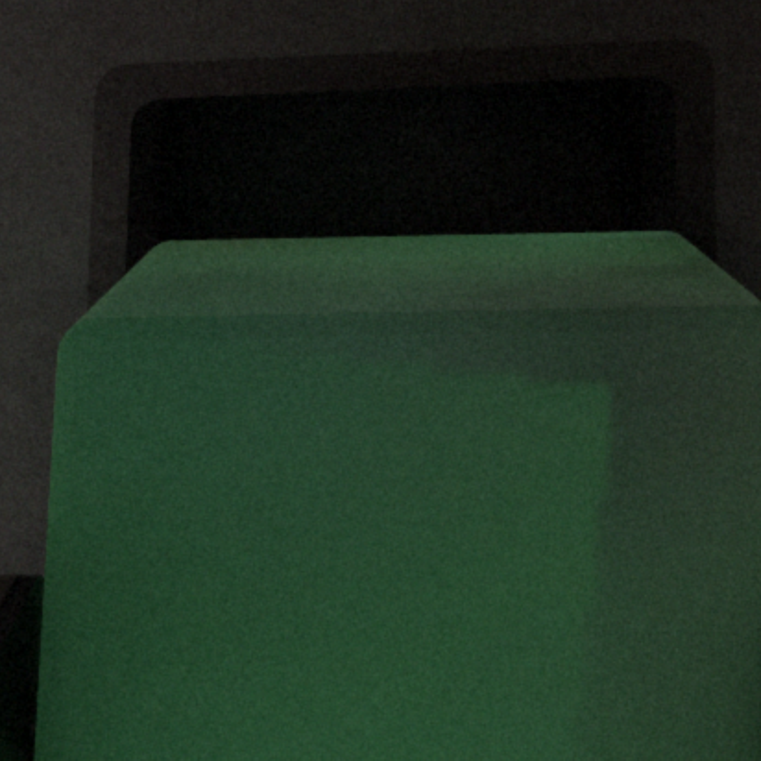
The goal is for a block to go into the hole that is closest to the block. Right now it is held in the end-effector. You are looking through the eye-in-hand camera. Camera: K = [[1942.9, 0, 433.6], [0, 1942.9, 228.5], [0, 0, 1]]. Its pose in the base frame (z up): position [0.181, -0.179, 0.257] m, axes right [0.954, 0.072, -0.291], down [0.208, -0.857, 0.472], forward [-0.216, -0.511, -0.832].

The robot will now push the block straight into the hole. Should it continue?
Not yet. Swing the block's tail end 3° up in the image, pivoting on its leading end. Shift the block 1 mm left and 14 mm up in the image. Then guide it straight in.
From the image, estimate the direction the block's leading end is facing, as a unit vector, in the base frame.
[-0.26, -0.40, -0.88]
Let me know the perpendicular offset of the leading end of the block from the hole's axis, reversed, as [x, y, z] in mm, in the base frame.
[-3.2, 12.2, -5.4]
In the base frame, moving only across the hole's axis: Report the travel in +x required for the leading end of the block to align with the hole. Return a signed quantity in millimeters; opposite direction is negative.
-3
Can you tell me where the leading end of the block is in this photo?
(399,491)
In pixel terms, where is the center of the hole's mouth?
(392,350)
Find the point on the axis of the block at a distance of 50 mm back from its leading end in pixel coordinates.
(402,664)
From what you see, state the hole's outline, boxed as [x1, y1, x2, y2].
[98, 76, 683, 621]
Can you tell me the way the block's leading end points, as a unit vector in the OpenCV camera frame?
[-0.02, -0.12, 0.99]
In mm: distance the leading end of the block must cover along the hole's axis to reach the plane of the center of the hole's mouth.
Hard to tell when looking along the axis: roughly 0 to 18 mm. A look from the side would help.
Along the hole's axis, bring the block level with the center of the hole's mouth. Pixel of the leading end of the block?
(399,484)
